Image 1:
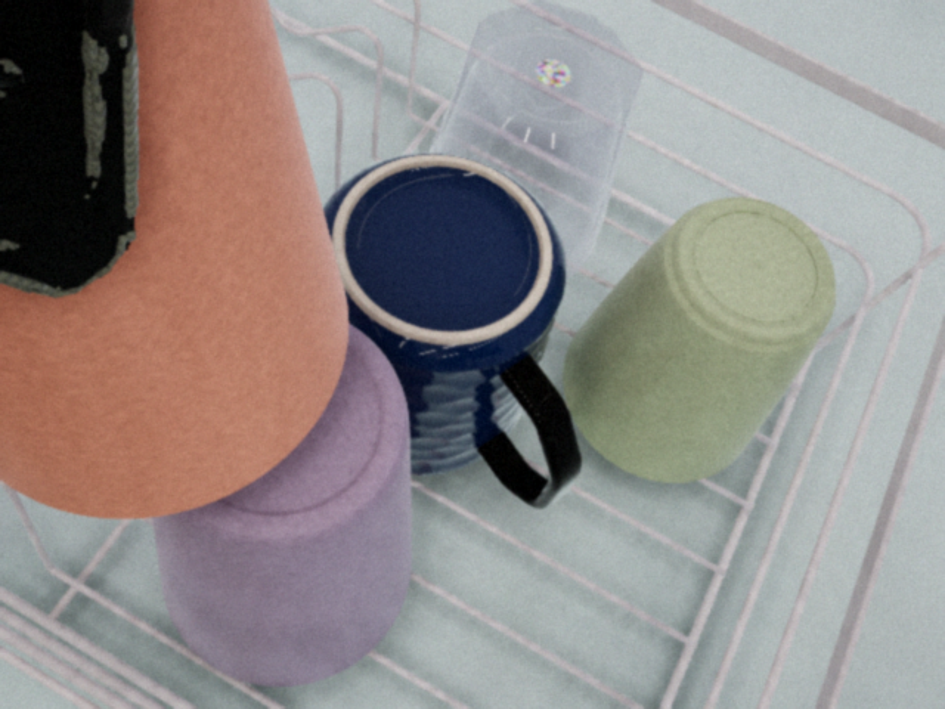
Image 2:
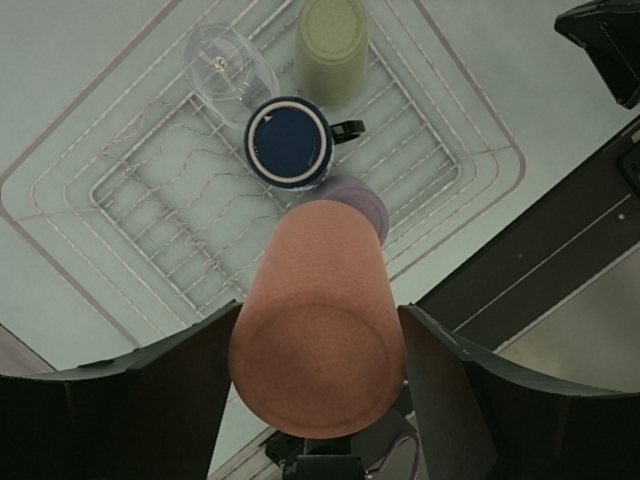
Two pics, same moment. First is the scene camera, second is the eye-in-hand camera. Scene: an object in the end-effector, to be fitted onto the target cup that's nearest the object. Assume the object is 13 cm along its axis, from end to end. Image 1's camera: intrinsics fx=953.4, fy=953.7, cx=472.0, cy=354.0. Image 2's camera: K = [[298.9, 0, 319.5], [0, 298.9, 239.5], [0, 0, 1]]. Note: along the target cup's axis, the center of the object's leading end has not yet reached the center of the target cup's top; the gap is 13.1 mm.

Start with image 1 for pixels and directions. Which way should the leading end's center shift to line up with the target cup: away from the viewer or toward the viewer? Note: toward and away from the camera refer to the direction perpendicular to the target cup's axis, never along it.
Toward
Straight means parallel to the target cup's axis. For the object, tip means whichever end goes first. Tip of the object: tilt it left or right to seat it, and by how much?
Left by 4.3°
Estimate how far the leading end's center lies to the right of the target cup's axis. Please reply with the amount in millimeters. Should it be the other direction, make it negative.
-24
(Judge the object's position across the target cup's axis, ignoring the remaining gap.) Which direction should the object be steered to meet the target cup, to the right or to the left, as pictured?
It should be steered to the right.
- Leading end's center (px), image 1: (151, 329)
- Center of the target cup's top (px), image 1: (278, 413)
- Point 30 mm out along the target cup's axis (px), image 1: (274, 356)
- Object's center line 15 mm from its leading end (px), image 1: (135, 295)
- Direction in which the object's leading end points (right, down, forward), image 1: [-0.07, 0.44, 0.89]
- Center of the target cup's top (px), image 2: (352, 225)
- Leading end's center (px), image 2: (324, 256)
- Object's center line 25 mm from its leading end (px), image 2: (323, 267)
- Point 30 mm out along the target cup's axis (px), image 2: (356, 232)
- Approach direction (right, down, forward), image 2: [0.01, -0.19, 0.98]
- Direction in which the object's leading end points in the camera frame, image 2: [0.03, -0.26, 0.96]
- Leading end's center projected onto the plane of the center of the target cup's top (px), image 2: (324, 252)
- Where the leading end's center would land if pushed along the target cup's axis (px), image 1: (159, 355)
